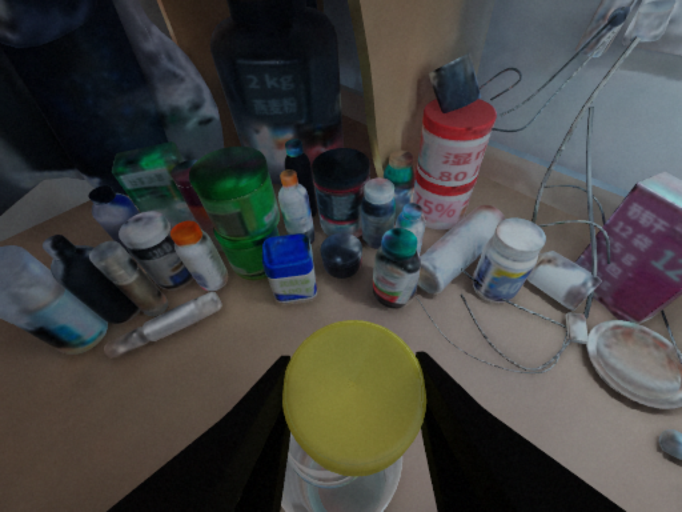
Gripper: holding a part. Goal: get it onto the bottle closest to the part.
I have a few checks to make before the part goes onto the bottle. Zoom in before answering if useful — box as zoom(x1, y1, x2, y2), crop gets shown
zoom(190, 232, 470, 512)
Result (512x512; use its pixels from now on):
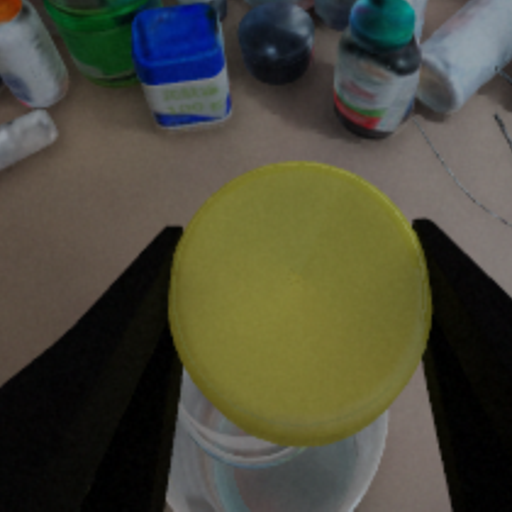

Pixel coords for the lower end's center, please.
[299, 307]

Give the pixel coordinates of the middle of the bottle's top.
[245, 335]

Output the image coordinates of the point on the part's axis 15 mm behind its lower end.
[298, 283]

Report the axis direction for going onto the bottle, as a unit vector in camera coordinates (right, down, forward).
[0.06, 0.65, 0.76]

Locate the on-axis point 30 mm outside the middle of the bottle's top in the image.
[228, 289]

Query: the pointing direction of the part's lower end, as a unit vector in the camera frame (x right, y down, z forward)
[0.04, 0.61, 0.79]

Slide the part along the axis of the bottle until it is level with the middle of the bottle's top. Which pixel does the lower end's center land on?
[303, 344]

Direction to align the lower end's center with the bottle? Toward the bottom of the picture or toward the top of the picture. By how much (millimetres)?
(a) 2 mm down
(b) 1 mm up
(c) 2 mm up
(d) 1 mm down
c

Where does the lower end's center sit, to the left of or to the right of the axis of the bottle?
right

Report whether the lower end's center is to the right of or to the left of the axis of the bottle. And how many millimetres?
right, 12 mm

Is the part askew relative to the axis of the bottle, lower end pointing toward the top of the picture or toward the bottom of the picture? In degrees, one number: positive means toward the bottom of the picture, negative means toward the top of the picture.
-3

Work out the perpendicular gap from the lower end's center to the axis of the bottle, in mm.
13 mm
